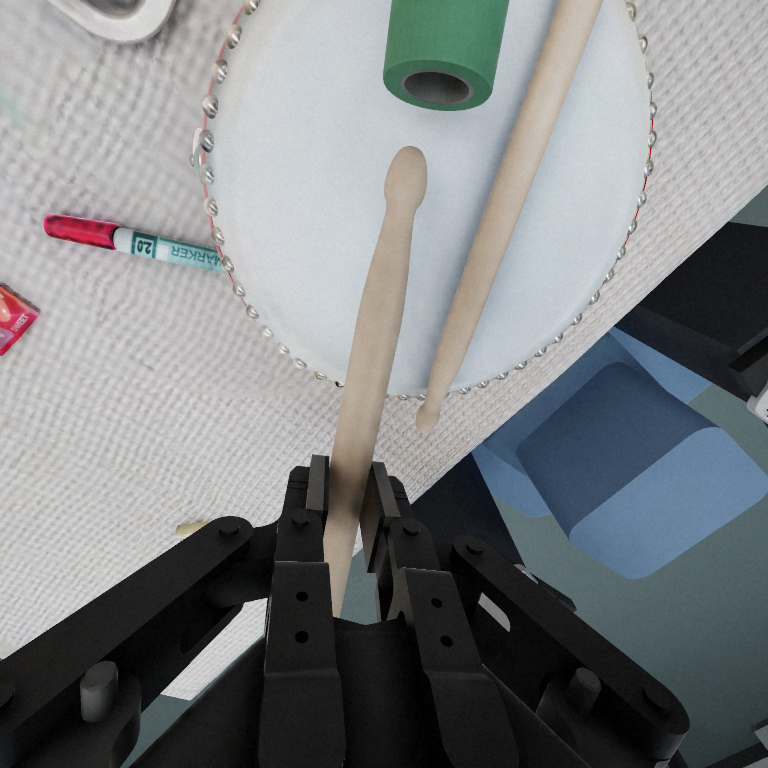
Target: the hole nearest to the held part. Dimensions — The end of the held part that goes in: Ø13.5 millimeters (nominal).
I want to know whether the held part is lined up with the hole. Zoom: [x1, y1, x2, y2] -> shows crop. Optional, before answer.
[290, 10, 610, 330]
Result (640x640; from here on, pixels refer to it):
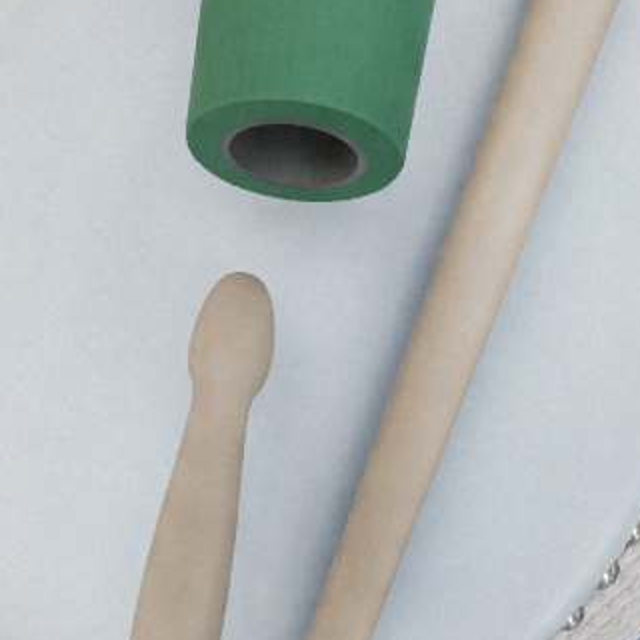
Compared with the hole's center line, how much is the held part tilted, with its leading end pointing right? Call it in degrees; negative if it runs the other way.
3
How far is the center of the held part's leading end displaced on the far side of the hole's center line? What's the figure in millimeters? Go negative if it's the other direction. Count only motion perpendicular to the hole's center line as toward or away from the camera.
8
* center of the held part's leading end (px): (245, 274)
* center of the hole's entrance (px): (293, 157)
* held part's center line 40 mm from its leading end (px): (194, 538)
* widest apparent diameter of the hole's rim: 130 px
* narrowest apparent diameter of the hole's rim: 60 px
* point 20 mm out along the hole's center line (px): (268, 315)
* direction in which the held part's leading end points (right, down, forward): [0.19, -0.95, -0.26]
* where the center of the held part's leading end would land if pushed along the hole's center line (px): (260, 177)
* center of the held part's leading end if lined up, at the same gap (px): (276, 262)
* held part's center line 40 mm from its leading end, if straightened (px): (207, 540)
